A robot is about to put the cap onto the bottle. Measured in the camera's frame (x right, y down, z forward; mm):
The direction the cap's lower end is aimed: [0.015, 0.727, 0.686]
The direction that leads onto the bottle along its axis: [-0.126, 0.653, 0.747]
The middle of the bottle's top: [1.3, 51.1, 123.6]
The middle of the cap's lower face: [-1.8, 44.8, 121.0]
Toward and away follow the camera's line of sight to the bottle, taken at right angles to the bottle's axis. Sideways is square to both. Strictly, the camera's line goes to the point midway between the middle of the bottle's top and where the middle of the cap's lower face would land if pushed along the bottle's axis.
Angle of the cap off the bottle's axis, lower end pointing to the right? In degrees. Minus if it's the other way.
9.4
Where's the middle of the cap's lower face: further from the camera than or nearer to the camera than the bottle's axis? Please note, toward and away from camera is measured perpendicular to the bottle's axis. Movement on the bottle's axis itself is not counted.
further
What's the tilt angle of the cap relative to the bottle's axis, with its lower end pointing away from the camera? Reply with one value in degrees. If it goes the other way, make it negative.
-2.6
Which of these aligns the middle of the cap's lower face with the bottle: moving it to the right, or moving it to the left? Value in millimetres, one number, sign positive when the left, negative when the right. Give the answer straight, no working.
-4.6
